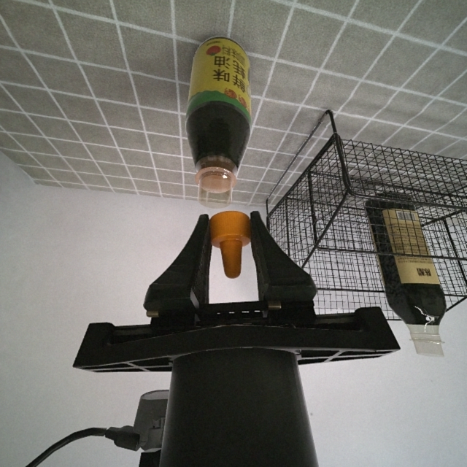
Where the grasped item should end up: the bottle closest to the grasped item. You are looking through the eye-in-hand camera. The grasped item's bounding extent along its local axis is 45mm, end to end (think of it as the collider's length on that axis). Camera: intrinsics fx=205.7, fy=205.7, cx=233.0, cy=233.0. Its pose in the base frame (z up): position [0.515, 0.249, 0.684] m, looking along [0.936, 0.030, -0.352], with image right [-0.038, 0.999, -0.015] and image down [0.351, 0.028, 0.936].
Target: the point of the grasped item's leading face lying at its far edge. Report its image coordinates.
x=228, y=229

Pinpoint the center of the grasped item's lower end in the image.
x=229, y=220

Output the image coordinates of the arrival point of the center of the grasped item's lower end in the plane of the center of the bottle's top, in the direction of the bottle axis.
x=230, y=192

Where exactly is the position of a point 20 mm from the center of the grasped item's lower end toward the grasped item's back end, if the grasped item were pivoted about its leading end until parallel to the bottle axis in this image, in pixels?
x=229, y=245

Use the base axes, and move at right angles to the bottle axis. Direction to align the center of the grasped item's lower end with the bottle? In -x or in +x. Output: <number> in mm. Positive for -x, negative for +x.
12

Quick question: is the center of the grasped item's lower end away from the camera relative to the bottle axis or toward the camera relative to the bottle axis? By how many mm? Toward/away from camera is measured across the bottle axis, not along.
11 mm away

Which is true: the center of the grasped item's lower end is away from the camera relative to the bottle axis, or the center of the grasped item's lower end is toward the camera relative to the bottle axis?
Away

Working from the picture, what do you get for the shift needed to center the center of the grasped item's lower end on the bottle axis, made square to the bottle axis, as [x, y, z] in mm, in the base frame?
[-11.8, -11.4, 0.0]

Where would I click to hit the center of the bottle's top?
x=215, y=184

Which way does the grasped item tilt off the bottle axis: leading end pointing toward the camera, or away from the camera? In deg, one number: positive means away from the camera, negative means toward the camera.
3.9

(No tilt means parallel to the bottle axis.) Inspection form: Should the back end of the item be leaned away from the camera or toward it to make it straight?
The back end should be leaned 3.9° away from the camera.

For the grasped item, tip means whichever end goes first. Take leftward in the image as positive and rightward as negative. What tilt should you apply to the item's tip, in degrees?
-4.1°

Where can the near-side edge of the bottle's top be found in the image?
x=215, y=173

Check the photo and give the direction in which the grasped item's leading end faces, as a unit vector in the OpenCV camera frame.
[-0.06, -0.91, 0.41]

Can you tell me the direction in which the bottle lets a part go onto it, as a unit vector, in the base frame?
[0.00, 0.00, -1.00]

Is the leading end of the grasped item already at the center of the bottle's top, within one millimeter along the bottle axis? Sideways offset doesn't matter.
No

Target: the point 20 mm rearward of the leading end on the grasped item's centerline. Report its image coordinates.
x=231, y=244
